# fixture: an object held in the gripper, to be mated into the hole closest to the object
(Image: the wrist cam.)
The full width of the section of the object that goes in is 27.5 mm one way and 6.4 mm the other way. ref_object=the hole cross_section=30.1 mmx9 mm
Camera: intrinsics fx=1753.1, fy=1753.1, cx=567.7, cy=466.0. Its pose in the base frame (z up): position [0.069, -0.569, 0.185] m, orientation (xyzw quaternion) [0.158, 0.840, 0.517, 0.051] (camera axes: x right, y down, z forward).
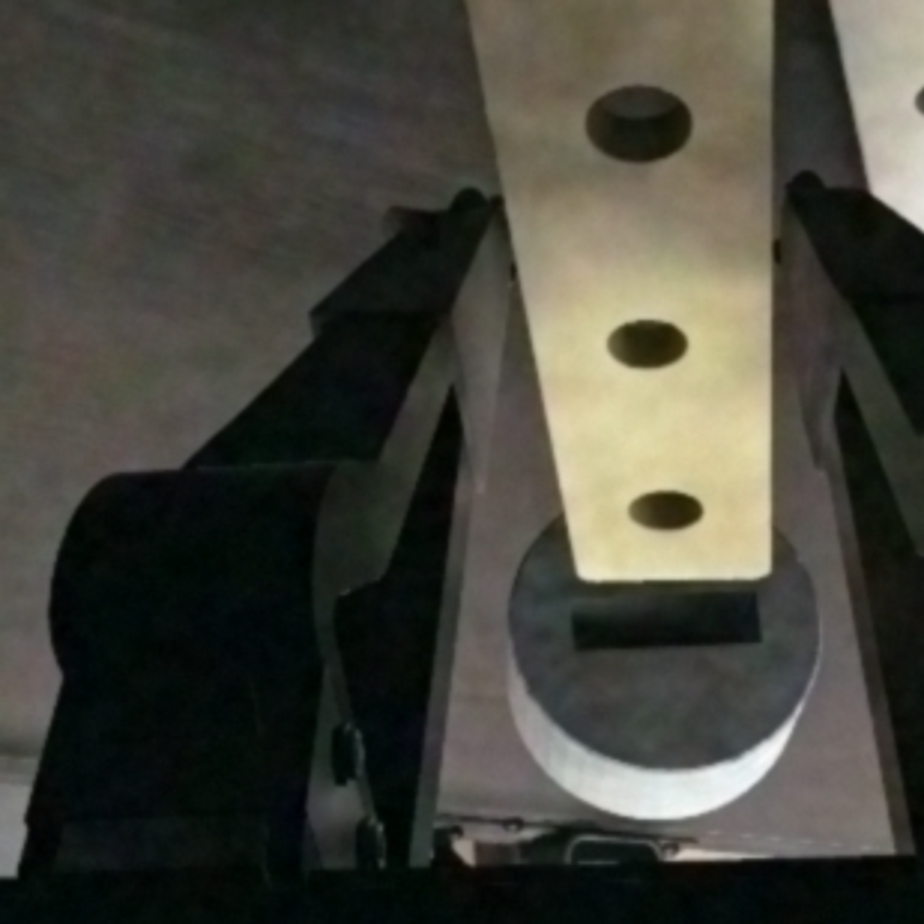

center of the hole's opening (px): (665, 620)
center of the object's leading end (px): (674, 562)
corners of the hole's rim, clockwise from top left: (570, 598), (755, 590), (762, 642), (573, 650)
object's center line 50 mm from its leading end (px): (658, 353)
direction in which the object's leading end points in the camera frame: [0.09, 0.55, 0.83]
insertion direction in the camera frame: [-0.04, 0.46, 0.89]
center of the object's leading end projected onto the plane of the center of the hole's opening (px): (656, 643)
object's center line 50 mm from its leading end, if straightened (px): (714, 386)

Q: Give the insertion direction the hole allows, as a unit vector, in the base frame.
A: [0.36, 0.93, 0.00]

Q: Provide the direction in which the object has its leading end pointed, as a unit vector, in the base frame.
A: [0.24, 0.97, 0.11]

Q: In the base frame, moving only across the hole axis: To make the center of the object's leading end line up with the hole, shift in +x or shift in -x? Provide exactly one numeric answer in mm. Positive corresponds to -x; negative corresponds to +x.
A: 1.7

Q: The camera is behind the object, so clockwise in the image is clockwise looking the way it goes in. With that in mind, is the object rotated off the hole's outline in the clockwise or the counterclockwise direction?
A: It's rotated off in the clockwise direction.

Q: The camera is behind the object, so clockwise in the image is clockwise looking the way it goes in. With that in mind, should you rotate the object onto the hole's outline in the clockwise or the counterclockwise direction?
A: Rotate it in the counterclockwise direction.

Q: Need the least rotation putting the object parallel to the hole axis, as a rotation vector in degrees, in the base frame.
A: [-6, 2, -7]

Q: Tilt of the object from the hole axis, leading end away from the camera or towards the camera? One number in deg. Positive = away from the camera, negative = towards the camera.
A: -4

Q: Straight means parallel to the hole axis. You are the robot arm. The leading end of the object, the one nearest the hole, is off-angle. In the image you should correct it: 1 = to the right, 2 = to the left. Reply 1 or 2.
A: 2

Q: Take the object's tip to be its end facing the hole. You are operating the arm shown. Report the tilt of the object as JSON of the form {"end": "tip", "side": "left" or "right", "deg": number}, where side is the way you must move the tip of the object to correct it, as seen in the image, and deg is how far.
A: {"end": "tip", "side": "left", "deg": 8}

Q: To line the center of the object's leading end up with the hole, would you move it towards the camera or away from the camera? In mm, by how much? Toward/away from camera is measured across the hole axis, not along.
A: away, 4.2 mm
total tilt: 9°
